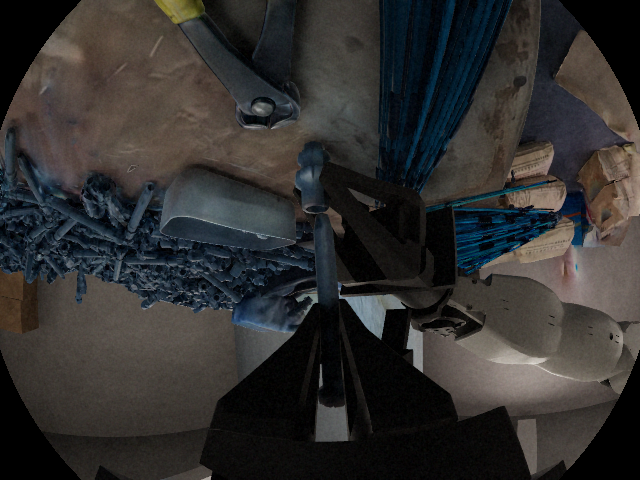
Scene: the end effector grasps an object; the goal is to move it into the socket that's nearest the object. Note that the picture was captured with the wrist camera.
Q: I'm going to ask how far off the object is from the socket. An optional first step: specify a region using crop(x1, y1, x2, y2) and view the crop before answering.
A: crop(260, 180, 370, 290)
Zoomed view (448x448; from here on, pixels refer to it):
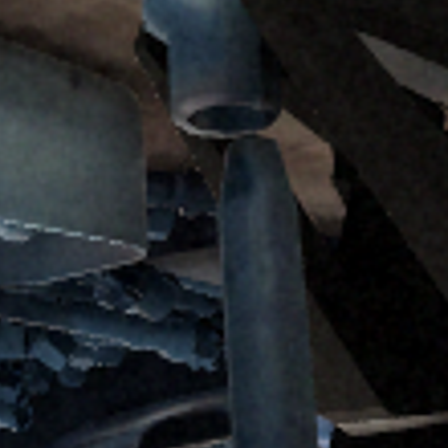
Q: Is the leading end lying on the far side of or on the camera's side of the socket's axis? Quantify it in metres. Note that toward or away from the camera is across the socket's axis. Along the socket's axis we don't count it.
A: camera's side, 0.003 m
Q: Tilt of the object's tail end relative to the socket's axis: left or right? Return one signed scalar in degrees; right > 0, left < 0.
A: 2
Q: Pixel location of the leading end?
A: (251, 145)
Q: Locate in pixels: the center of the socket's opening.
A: (226, 118)
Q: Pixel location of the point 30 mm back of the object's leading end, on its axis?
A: (270, 372)
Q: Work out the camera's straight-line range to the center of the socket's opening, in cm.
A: 13.0 cm
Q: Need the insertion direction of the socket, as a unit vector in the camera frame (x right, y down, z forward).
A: [-0.05, -0.97, 0.23]
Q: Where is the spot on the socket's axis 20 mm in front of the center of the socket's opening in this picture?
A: (232, 261)
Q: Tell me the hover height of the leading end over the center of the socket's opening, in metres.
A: 0.005 m
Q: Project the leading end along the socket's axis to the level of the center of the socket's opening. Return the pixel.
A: (250, 110)
